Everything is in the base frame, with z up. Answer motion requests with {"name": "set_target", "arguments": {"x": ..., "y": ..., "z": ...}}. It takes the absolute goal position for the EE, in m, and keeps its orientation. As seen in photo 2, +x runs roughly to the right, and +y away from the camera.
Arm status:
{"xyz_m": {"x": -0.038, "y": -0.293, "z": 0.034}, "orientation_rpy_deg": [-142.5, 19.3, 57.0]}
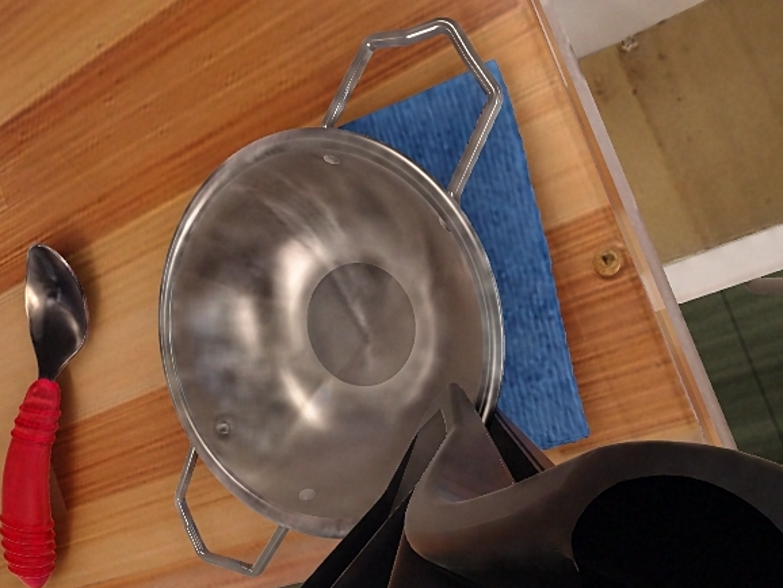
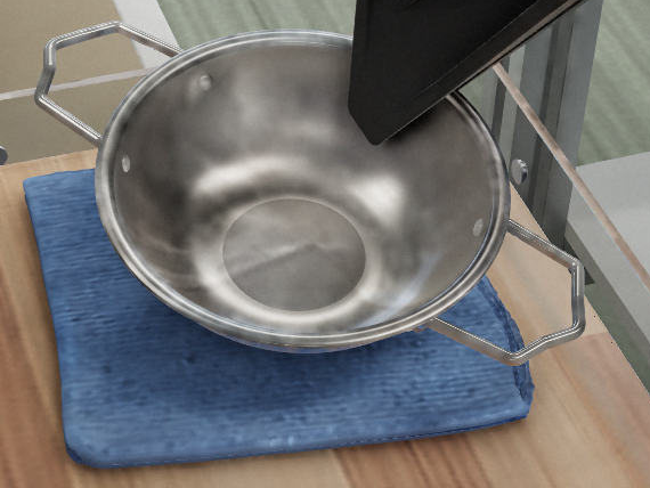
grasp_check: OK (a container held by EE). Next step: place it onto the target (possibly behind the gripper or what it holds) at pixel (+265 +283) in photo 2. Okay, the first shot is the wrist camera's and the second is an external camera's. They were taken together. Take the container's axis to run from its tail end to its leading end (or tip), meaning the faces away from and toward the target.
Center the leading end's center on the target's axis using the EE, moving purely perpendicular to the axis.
{"name": "set_target", "arguments": {"x": -0.045, "y": -0.292, "z": 0.034}}

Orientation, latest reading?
[-142.5, 19.3, 57.0]
